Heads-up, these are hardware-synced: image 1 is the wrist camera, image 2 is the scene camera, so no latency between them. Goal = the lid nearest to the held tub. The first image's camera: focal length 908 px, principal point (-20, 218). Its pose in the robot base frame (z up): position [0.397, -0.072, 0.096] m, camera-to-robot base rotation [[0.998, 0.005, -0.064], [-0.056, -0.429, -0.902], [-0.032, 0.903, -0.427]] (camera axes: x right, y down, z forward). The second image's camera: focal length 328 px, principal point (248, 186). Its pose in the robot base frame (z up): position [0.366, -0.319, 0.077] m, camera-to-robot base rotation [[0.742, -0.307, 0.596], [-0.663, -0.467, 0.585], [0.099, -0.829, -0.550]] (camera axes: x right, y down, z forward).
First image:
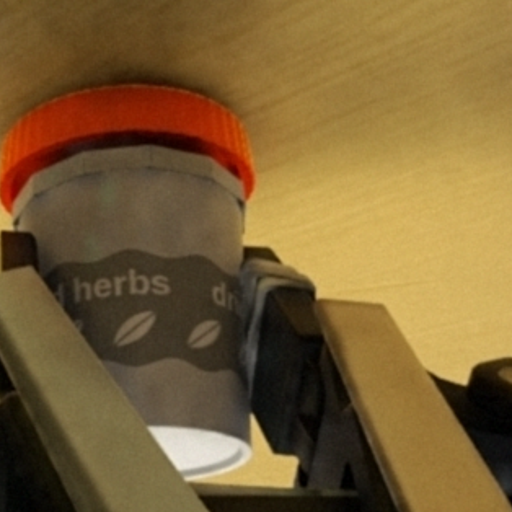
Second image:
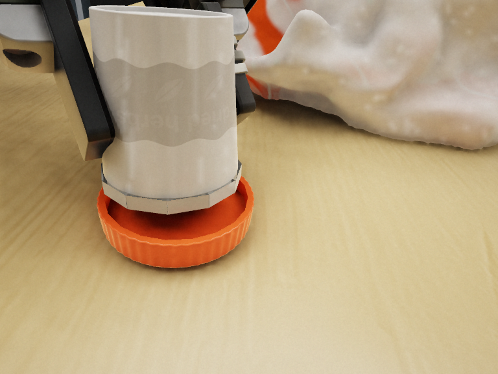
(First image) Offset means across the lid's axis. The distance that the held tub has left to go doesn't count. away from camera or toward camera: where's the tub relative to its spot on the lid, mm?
toward camera, 3.3 mm

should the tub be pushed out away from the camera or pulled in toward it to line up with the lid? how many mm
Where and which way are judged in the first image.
pushed out away from the camera, 3.3 mm
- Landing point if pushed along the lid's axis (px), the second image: (174, 187)
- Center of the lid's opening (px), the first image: (124, 194)
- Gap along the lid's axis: 4.9 mm
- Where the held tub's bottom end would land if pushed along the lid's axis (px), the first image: (126, 186)
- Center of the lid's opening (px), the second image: (179, 192)

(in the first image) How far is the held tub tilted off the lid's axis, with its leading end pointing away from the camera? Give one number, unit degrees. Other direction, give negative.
+4

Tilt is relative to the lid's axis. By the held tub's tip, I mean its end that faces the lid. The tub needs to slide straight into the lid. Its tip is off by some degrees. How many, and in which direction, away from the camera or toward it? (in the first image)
4 degrees, away from the camera.
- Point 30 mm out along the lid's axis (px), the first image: (129, 335)
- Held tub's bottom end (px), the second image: (174, 175)
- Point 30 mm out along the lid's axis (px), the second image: (177, 107)
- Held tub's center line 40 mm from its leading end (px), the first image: (139, 405)

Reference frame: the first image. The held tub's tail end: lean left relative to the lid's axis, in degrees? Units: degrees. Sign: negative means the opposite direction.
-1
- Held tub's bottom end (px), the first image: (127, 209)
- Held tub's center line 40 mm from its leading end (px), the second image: (166, 48)

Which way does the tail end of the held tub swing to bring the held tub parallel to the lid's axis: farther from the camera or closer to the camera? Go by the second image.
Closer
